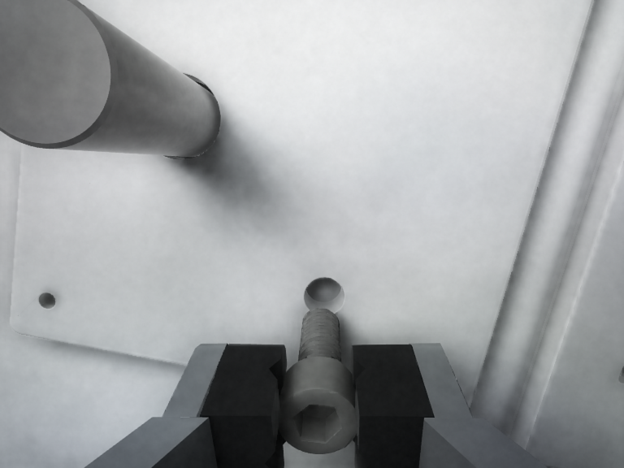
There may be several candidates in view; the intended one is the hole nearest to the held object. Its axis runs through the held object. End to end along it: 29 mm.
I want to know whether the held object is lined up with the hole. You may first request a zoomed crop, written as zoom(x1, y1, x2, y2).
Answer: zoom(240, 260, 440, 460)
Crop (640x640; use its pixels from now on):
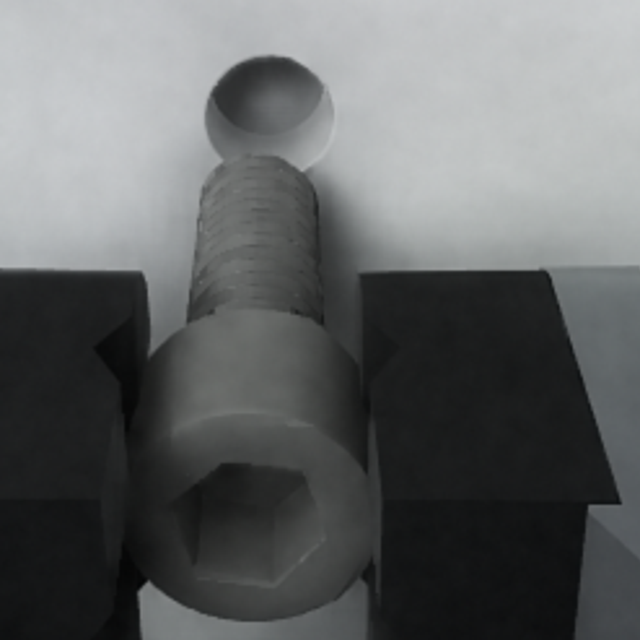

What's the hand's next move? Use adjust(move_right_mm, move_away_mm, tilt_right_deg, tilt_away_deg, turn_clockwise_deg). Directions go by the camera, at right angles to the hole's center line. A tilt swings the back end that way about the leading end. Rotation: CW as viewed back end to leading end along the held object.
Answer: adjust(1.0, -5.0, 2, -8, 0)

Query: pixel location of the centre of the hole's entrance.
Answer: (269, 119)

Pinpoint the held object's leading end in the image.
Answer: (259, 202)

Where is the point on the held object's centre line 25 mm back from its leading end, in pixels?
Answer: (250, 469)

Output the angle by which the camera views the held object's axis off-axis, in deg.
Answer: 31°

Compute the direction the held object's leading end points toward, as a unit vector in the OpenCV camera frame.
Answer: [0.04, -0.32, 0.95]

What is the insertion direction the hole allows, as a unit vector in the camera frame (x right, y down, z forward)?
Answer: [0.01, -0.18, 0.98]

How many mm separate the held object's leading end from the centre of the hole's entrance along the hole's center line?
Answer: 2.5 mm

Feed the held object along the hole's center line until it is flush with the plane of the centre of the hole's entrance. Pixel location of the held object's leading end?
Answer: (258, 187)
